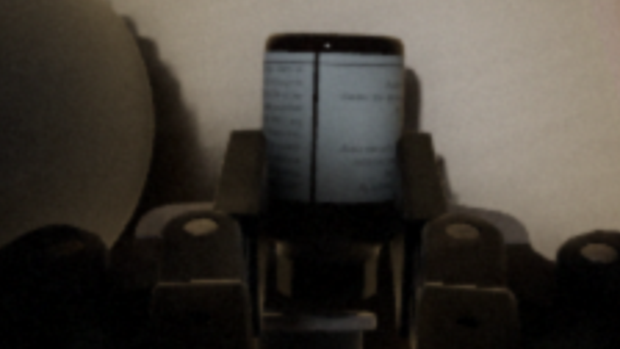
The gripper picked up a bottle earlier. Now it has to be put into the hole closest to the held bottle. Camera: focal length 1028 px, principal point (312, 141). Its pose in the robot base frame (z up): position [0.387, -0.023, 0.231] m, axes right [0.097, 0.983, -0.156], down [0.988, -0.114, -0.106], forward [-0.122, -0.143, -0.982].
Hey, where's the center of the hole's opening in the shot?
(309, 312)

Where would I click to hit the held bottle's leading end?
(326, 291)

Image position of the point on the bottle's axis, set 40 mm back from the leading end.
(333, 75)

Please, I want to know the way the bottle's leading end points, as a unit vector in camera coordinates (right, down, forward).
[-0.03, 1.00, 0.07]

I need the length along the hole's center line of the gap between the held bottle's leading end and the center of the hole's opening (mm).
4.0 mm

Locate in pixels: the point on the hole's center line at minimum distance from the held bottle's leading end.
(309, 291)

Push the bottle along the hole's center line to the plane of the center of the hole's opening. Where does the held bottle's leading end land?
(326, 312)

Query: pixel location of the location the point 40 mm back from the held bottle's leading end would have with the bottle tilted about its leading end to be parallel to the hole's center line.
(330, 78)

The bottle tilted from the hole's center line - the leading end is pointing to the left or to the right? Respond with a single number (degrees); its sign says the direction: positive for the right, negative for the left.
0

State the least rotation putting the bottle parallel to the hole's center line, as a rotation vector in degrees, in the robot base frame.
[-1, -10, 2]

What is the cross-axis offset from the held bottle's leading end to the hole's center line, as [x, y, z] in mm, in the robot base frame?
[-0.4, -3.0, 0.8]

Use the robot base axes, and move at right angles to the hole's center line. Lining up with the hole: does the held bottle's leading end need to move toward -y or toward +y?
-y

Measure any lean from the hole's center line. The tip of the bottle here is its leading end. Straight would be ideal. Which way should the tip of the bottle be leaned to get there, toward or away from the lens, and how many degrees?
Toward the lens, 11°

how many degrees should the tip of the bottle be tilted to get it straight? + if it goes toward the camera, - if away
+11°

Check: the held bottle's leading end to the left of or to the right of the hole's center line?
right

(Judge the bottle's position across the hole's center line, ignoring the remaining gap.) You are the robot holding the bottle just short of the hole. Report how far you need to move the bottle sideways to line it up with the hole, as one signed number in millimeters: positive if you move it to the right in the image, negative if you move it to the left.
-3.1 mm
